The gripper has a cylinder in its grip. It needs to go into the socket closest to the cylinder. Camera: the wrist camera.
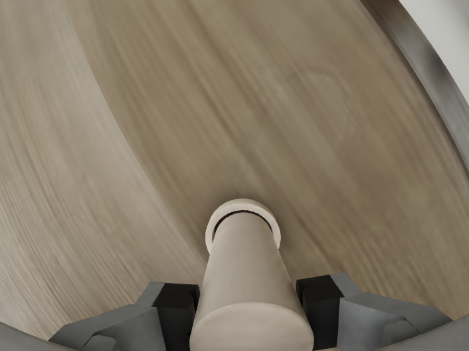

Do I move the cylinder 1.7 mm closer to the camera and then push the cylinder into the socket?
Not yet. That move goes the wrong way. Shift the cylinder 1.7 mm farther from the camera. Then push it straight in.

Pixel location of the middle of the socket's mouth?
(242, 239)

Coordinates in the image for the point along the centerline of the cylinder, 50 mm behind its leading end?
(245, 283)

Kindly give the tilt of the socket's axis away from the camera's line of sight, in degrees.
18.7°

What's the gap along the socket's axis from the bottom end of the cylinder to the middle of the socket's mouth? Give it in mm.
4.1 mm

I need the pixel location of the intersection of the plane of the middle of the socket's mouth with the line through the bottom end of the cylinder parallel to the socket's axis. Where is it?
(243, 236)

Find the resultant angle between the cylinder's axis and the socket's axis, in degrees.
0.8°
